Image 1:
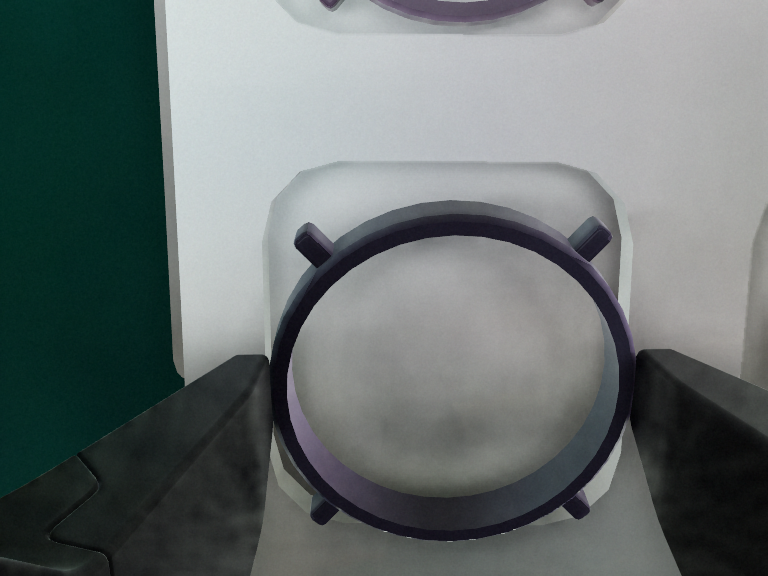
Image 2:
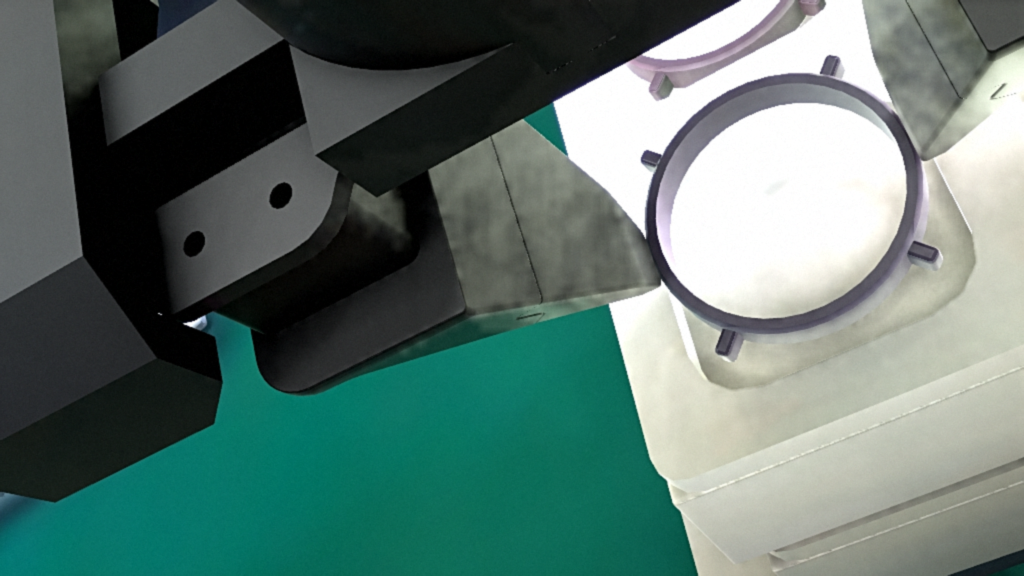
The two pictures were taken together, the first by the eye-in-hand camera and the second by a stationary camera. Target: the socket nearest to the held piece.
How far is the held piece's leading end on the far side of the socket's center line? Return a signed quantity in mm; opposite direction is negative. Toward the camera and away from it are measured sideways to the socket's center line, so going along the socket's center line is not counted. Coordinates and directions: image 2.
-0.9

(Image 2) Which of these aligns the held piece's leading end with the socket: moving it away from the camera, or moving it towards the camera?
Away

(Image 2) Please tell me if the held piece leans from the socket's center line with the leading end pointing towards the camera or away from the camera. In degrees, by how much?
11° away

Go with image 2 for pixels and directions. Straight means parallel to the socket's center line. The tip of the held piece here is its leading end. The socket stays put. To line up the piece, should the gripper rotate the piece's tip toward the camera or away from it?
Rotate the tip 11° toward the camera.
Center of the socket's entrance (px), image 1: (445, 347)
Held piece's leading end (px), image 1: (448, 366)
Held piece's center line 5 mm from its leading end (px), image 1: (451, 383)
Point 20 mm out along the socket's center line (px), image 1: (456, 390)
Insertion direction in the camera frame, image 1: [0.01, -0.19, 0.98]
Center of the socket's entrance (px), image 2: (796, 227)
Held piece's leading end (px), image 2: (786, 214)
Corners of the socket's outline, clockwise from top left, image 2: (634, 182), (884, 57), (1001, 286), (702, 412)
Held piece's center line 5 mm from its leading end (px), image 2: (779, 203)
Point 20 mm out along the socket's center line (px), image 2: (756, 165)
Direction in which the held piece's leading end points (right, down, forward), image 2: [0.45, 0.31, 0.84]
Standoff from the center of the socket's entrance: 6.0 mm
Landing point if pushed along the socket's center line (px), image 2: (798, 231)
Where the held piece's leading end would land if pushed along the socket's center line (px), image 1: (445, 354)
